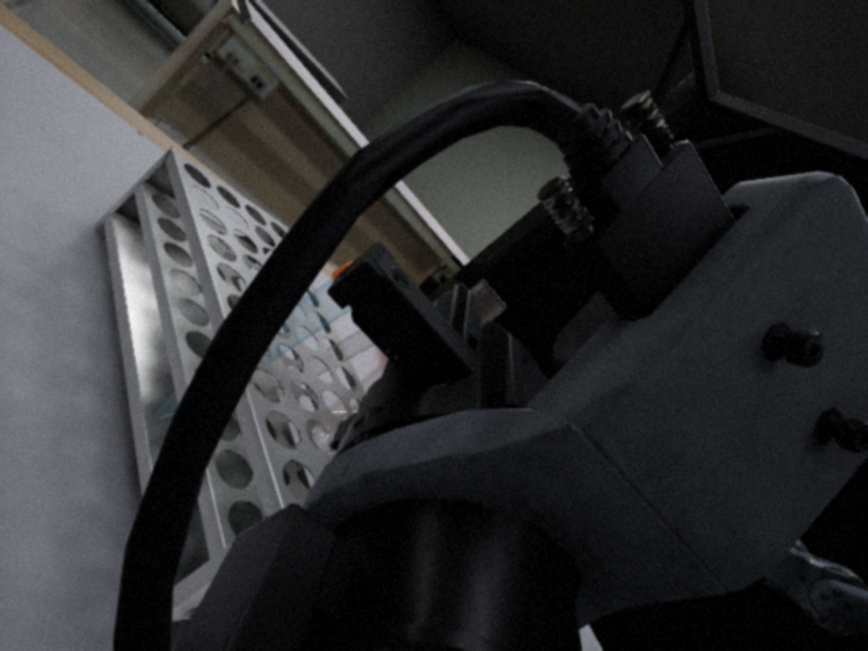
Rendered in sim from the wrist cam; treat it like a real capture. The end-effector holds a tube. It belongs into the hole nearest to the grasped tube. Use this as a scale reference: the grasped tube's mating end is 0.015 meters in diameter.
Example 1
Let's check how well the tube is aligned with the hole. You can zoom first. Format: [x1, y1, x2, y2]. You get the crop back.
[260, 370, 400, 510]
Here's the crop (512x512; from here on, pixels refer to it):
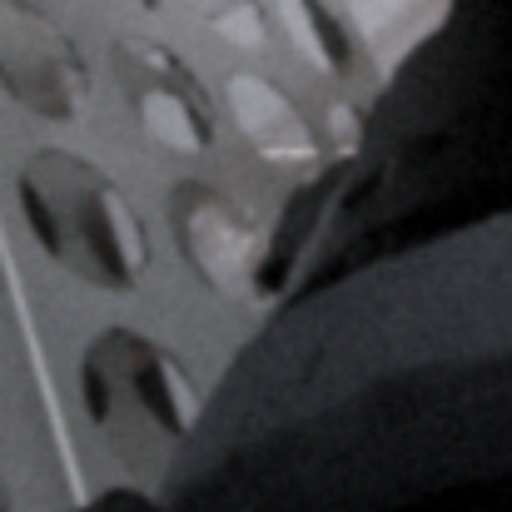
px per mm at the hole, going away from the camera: 4.3
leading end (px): (216, 245)
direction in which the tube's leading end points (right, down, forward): [-0.76, 0.63, 0.18]
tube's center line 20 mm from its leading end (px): (337, 147)
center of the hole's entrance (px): (221, 244)
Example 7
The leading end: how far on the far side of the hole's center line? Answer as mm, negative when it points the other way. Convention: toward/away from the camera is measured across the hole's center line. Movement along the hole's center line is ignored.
-5
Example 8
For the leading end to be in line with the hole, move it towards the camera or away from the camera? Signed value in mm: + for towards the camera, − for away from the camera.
-5
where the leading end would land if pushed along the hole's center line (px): (201, 257)
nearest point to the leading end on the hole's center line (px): (236, 233)
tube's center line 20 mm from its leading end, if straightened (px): (339, 152)
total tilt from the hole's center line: 2°
